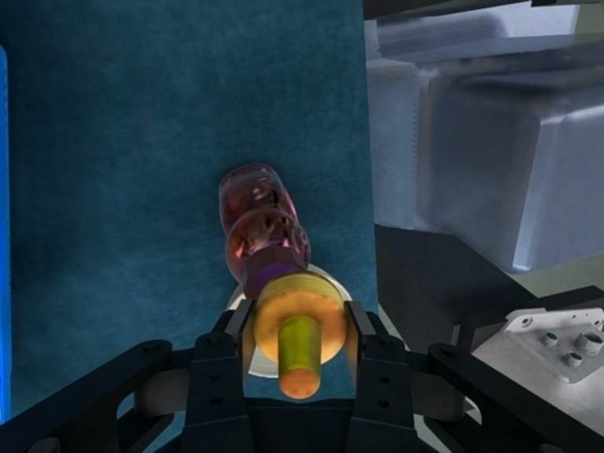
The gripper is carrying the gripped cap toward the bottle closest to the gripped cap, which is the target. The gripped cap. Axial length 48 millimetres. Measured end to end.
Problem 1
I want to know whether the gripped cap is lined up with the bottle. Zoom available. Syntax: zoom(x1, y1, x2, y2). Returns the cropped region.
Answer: zoom(200, 233, 420, 453)
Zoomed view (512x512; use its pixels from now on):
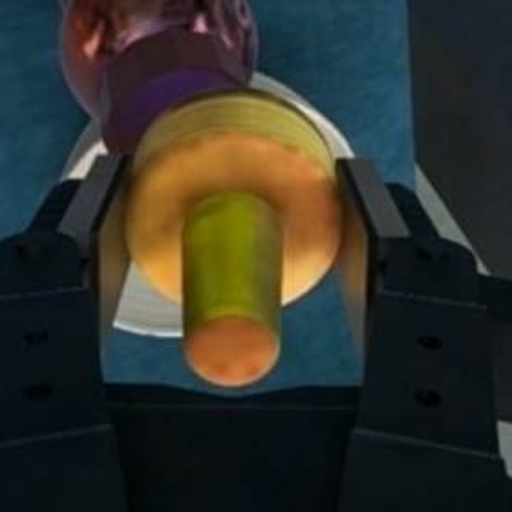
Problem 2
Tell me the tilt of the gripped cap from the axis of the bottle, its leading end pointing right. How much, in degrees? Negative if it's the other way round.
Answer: 11
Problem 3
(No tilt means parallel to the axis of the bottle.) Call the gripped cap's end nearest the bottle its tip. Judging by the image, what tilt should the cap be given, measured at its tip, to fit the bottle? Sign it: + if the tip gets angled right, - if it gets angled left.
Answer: -11°
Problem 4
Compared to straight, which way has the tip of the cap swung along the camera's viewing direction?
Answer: Away from the camera
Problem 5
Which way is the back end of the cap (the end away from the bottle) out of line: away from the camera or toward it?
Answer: Toward it
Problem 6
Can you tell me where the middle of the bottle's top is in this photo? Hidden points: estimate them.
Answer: (183, 131)
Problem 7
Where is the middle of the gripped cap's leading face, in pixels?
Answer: (233, 171)
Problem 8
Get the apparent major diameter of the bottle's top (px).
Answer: 158 px
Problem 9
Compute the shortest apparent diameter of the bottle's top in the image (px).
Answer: 124 px
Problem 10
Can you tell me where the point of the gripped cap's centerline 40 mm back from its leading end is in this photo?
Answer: (231, 314)
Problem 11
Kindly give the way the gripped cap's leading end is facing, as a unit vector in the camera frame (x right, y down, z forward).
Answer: [0.00, -0.34, 0.94]
